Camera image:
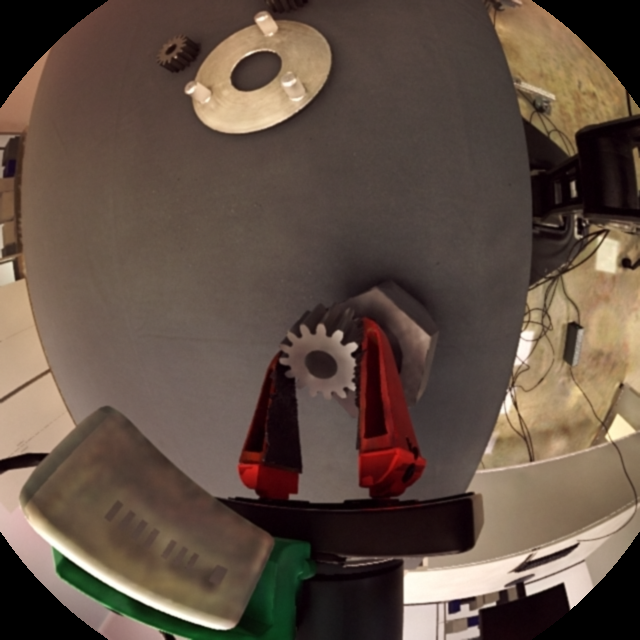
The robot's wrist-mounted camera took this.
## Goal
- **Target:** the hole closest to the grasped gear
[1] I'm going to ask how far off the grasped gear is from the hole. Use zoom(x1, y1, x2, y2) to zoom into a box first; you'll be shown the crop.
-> zoom(230, 230, 440, 440)
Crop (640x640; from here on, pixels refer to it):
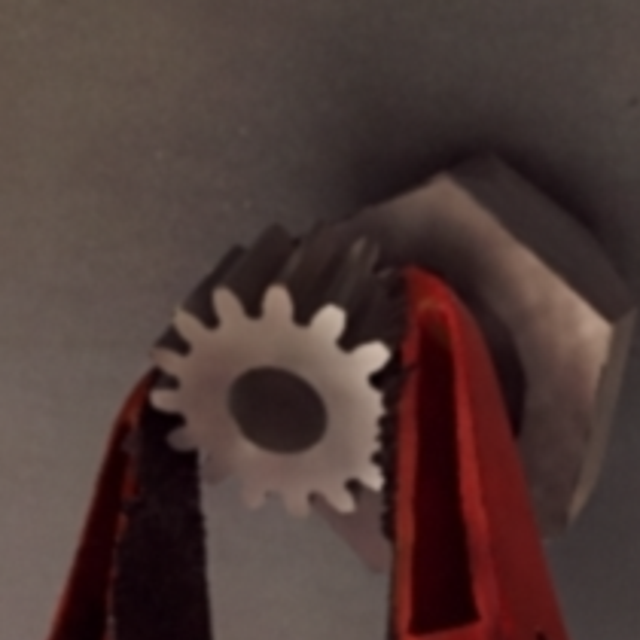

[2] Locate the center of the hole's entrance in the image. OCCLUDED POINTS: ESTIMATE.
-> (410, 387)

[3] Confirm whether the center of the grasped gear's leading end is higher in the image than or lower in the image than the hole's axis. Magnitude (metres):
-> 0.0147 m higher

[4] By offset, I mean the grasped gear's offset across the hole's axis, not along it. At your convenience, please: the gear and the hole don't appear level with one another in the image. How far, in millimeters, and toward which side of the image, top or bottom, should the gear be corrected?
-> Toward the bottom, 14.7 mm

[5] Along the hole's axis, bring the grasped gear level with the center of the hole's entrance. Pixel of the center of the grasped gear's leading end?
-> (349, 324)

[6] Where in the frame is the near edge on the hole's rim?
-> (520, 352)

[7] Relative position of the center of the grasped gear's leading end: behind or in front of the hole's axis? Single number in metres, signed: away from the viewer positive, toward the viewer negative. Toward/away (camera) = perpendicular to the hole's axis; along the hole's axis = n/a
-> 0.0080

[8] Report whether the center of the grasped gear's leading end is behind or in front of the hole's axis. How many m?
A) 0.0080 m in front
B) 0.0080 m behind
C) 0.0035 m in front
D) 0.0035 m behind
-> B

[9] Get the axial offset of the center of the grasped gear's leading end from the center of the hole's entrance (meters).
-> 0.0118

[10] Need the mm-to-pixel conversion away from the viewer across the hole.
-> 4.9

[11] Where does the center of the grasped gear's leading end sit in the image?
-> (318, 332)

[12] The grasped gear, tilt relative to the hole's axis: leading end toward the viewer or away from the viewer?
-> away

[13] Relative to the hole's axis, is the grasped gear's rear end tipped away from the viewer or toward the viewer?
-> toward

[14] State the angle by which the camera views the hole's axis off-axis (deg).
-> 25.3

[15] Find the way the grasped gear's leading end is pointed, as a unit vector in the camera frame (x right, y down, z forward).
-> [0.30, -0.41, 0.86]

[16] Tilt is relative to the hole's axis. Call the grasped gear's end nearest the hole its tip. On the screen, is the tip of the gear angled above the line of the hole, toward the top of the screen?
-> Yes

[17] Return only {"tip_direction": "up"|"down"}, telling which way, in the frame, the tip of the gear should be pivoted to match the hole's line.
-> {"tip_direction": "down"}

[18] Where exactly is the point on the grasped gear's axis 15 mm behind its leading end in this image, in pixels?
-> (295, 376)

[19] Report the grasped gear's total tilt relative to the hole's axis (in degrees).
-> 24.9
